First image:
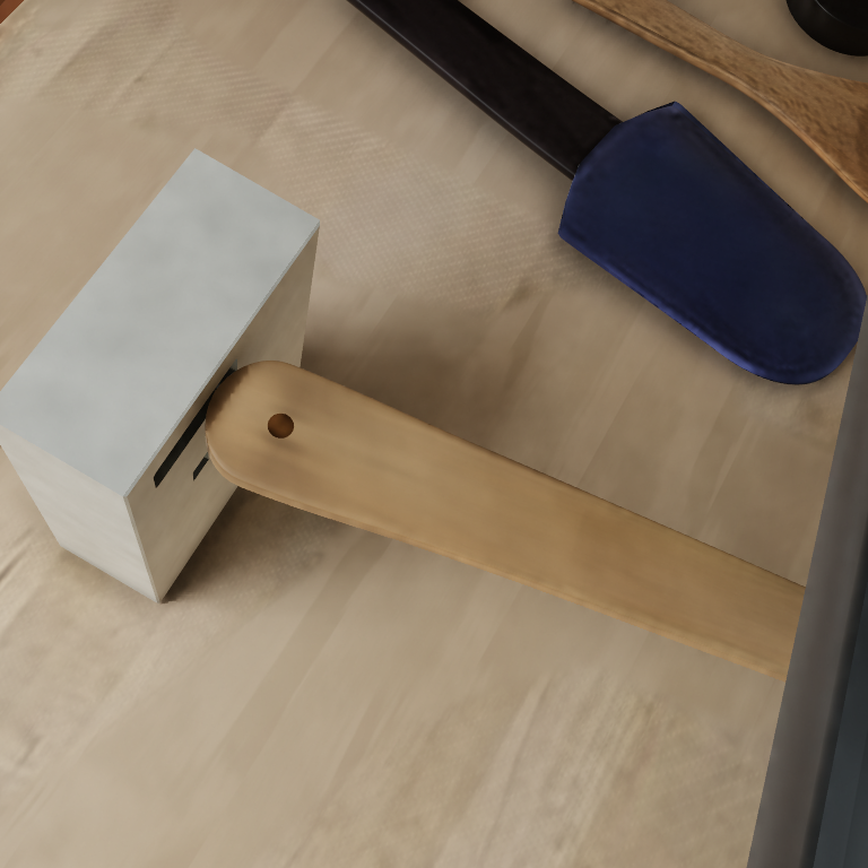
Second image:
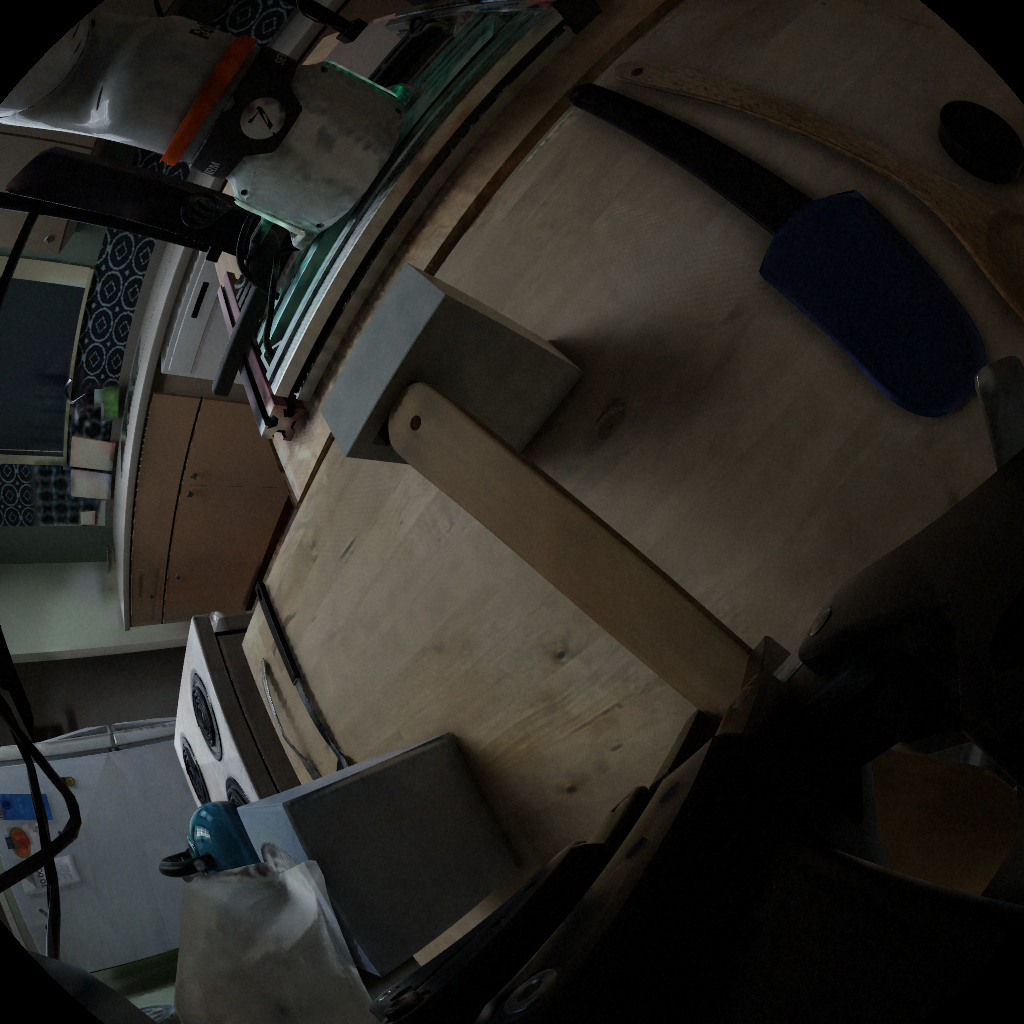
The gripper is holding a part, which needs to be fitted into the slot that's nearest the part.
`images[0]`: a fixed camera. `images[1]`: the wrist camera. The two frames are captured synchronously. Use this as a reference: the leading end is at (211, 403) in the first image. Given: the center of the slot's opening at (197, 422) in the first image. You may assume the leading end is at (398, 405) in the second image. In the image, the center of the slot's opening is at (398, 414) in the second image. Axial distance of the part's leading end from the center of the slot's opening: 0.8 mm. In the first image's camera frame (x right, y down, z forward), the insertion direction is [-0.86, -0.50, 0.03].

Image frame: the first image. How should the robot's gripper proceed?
Swing the part's rear end 8.6° down in the image and 5.1° closer to the camera, pivoting on its leading end. Move the part 5.1 mm down in the image and 1.8 mm farther from the camera. Then slide it straight in.
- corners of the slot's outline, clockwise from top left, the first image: (237, 356), (237, 373), (155, 489), (152, 476)
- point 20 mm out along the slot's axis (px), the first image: (277, 469)
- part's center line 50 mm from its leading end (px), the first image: (428, 490)
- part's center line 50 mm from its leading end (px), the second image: (482, 474)
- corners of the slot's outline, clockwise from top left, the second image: (410, 379), (427, 384), (388, 446), (370, 444)
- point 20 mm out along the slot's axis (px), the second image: (421, 446)
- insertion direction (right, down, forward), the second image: [-0.57, -0.71, 0.42]
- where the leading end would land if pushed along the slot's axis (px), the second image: (397, 404)
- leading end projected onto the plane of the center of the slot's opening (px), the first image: (207, 401)

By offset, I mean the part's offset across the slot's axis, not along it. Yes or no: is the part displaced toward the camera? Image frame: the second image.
Yes
